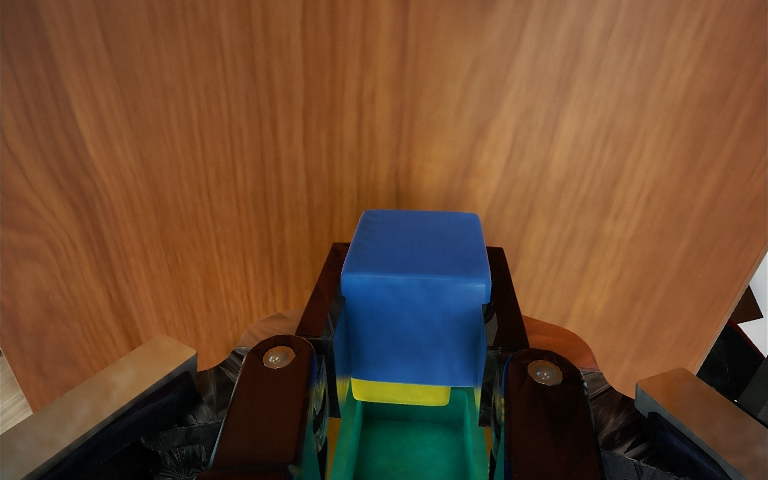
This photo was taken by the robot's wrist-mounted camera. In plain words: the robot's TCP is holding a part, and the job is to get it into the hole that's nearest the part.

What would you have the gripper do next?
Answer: Shift the part 3.1 mm nearer to the camera. Then slide it straight in.

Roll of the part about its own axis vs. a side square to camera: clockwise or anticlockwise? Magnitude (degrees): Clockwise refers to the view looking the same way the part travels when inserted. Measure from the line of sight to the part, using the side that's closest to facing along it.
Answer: 2 degrees clockwise
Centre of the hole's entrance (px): (411, 435)
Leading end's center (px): (414, 339)
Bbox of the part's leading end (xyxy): [346, 299, 477, 392]
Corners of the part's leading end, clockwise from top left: (366, 299), (469, 305), (477, 392), (346, 382)
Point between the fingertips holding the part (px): (417, 275)
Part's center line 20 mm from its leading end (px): (415, 276)
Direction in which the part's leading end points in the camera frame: [0.02, 0.87, 0.50]
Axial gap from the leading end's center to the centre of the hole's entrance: 33.6 mm
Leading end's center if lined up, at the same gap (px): (413, 348)
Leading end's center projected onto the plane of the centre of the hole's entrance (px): (412, 426)
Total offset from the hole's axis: 3.1 mm
